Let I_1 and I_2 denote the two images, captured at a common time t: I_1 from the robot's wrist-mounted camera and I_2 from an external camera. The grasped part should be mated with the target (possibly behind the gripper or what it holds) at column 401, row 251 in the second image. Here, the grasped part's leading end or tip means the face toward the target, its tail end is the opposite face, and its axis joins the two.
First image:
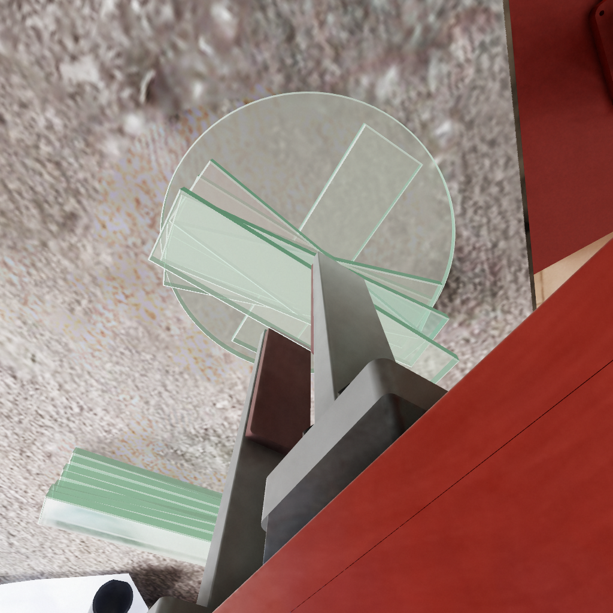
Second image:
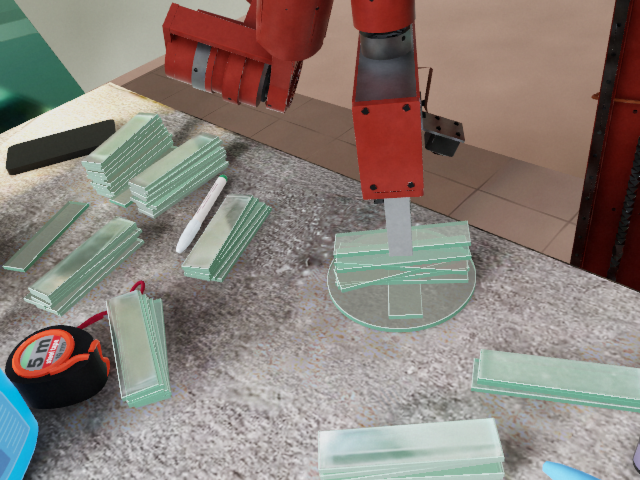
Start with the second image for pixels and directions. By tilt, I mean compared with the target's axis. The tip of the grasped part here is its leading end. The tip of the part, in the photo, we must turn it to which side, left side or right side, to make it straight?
left
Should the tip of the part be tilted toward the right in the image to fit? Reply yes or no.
no
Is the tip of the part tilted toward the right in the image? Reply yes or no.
yes
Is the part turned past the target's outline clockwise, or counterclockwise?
clockwise
